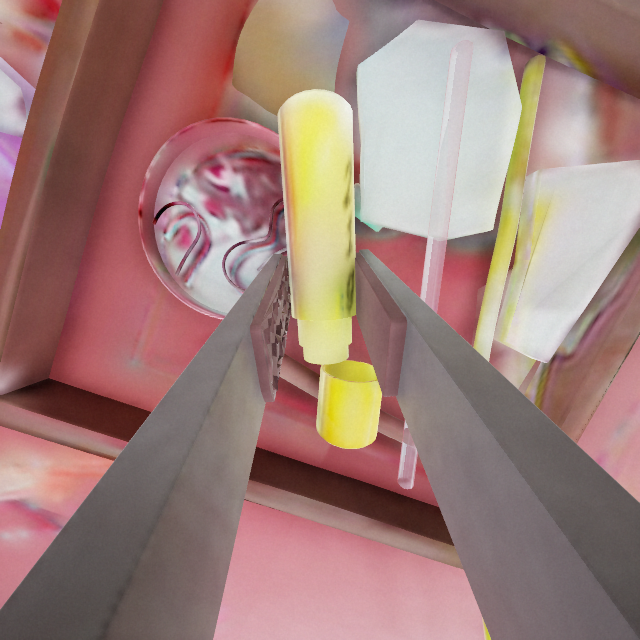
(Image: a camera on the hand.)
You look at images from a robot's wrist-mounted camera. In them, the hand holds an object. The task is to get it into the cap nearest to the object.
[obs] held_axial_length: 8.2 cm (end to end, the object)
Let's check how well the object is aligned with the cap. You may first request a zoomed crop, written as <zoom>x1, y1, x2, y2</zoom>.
<zoom>190, 150, 460, 420</zoom>
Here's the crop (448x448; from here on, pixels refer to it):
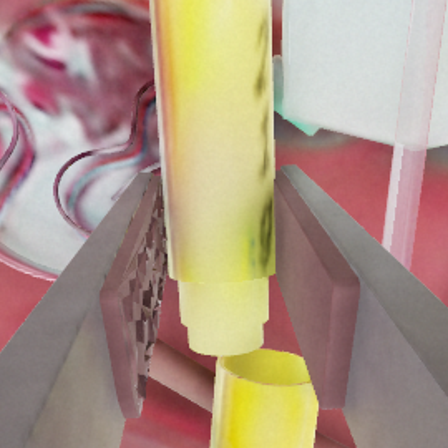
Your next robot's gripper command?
Tilt the object's rear end 7° to the right, pivoting on its leading end. Shift the object 10.4 mm to the right. Then guide it straight in.
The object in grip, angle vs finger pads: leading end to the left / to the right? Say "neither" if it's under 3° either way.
neither
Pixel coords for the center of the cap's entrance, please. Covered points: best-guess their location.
(268, 365)
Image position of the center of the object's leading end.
(226, 342)
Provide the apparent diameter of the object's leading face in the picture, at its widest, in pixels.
74 px
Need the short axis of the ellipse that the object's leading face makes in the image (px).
25 px
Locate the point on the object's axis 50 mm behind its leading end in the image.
(215, 114)
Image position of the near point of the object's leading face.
(222, 356)
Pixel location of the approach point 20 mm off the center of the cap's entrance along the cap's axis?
(277, 280)
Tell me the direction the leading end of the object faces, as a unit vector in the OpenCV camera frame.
[0.05, 0.98, 0.19]
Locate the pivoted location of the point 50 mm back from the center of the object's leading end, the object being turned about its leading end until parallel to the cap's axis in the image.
(244, 115)
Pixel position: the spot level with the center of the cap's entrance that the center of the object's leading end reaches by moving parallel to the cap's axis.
(224, 361)
